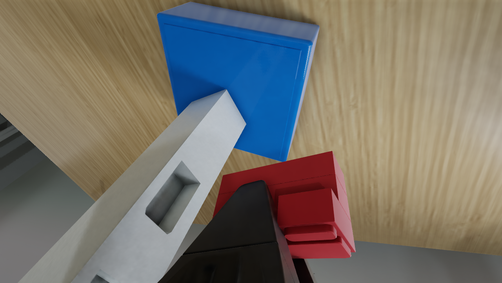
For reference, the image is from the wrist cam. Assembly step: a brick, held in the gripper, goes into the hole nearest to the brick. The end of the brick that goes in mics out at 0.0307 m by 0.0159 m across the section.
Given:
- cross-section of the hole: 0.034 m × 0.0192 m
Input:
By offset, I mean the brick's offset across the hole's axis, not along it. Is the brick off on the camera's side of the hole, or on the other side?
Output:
the camera's side
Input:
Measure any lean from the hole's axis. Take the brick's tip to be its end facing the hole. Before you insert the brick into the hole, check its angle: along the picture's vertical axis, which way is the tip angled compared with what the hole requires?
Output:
Down
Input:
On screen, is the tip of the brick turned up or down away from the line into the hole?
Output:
down
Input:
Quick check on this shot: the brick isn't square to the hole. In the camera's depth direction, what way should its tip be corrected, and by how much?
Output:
Away from the camera, 2°
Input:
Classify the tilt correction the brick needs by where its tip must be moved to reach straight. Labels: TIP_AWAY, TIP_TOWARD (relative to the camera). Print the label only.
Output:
TIP_AWAY
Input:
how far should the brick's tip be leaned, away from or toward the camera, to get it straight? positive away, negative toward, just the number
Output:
+2°
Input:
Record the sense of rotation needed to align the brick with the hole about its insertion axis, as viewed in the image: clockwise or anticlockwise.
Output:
clockwise
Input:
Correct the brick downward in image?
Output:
No
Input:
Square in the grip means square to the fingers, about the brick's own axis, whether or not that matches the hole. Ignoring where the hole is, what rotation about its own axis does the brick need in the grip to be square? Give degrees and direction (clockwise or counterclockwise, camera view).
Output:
12° clockwise
